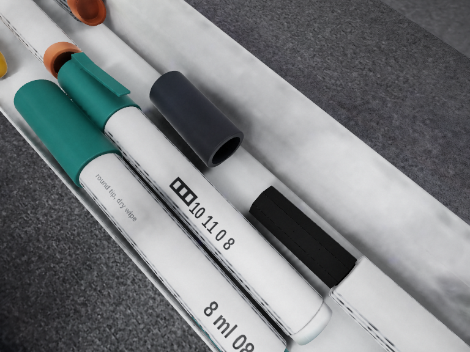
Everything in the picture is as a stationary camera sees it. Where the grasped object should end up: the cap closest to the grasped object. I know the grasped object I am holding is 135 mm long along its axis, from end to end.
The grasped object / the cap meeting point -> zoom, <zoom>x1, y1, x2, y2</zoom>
<zoom>170, 90, 390, 310</zoom>
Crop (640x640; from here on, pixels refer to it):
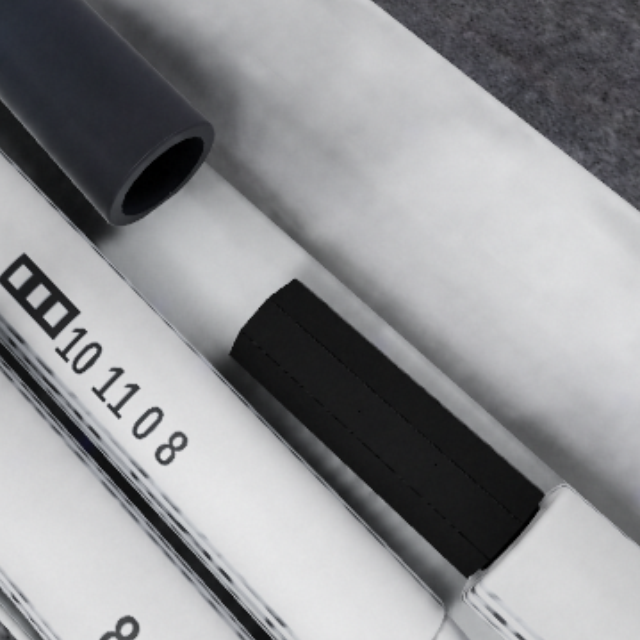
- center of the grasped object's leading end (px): [266, 318]
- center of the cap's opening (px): [161, 175]
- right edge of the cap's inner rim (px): [201, 137]
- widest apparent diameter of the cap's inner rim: 109 px
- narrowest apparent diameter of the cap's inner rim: 36 px
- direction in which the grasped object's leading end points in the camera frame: [-0.69, -0.63, 0.35]
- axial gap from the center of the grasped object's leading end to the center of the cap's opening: 25.5 mm
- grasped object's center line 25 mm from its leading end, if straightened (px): [406, 467]
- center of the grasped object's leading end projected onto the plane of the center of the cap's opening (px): [139, 182]
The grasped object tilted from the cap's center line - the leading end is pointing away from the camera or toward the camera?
away
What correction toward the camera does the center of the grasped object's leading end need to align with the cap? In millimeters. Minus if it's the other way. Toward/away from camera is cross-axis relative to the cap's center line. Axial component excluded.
-4.1
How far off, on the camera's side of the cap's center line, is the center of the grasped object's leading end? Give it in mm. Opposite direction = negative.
4.1
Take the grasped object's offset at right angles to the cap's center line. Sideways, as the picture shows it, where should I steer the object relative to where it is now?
Further right
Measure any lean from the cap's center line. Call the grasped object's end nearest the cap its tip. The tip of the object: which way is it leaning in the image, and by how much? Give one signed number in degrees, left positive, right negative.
5°
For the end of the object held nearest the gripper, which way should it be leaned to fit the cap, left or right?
left
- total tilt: 8°
